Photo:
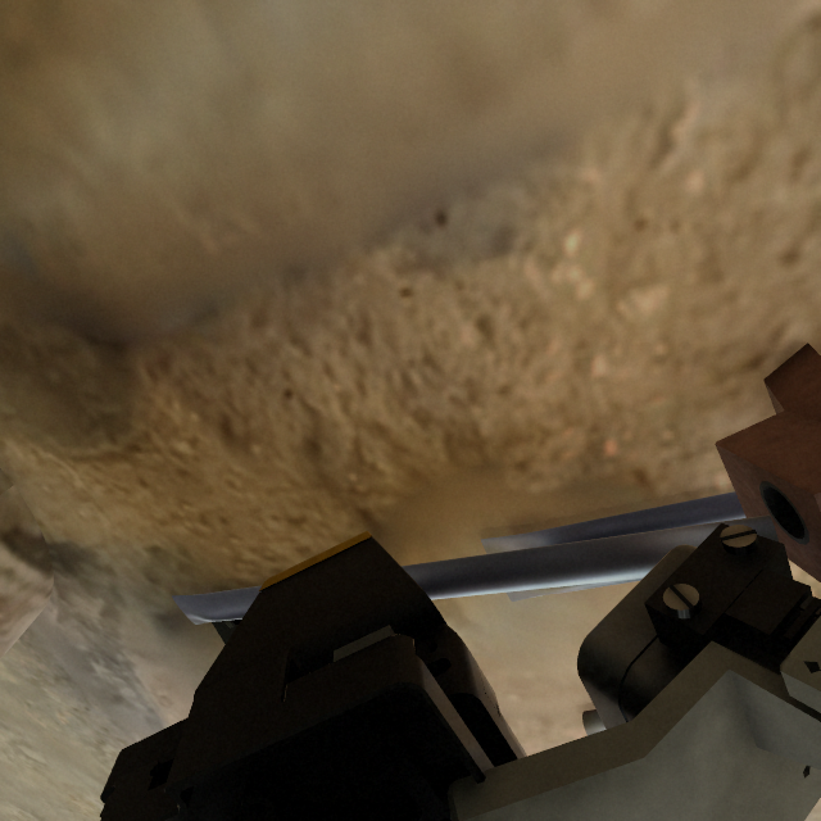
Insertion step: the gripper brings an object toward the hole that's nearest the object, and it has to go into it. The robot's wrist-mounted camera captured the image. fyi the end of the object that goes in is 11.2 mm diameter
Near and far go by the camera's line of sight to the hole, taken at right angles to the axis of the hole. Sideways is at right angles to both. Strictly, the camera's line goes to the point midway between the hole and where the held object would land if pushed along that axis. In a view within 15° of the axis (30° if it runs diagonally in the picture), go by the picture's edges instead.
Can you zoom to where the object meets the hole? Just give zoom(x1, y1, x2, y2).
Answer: zoom(591, 440, 821, 670)
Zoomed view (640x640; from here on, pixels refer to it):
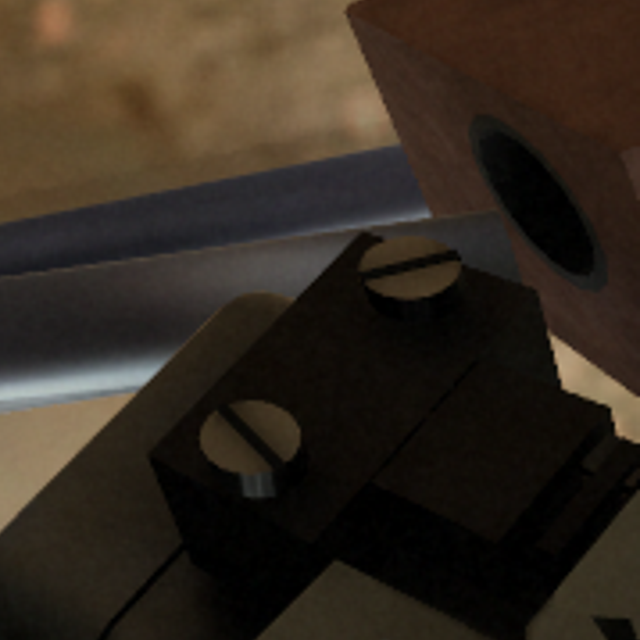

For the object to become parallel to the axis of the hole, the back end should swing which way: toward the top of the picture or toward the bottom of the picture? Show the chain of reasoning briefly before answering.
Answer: Leading end at (518, 275)
30 mm back along its center line: (146, 320)
If it were straight, that would be at (183, 418)
The difference has a component of 106.1 px toward the top of the picture
At about 12.19 px/mm, that's 106.1 / 12.19 = 8.7 mm
Its back end leans asin(8.7 / 30) = 17° that way, so its leading end points toward the bottom of the picture
Answer: Down

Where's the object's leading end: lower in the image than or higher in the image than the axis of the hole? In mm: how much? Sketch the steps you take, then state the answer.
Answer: Leading end at (518, 275), hole at (534, 201)
Gap along the axis ≈ 4.2 mm
Pushed straight in, it lands at (567, 255)
Its miss has a component of 63.0 px toward the bottom of the picture
Scale that way ≈ 13.33 px/mm
Offset = 63.0 / 13.33 = 4.7 mm
Answer: 4.7 mm lower

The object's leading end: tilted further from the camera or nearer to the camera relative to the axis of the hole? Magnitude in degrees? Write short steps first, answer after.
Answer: If it were straight, the object would be seen about 73° from end-on
It's seen about 88° from end-on
Its back end leans 88 - 73 = 15° further from the camera, so its leading end points nearer to the camera
Answer: 15° nearer
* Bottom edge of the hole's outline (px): (588, 277)
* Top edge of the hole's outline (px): (483, 129)
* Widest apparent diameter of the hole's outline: 180 px
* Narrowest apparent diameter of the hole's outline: 57 px
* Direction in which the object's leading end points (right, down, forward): [0.85, -0.25, -0.47]
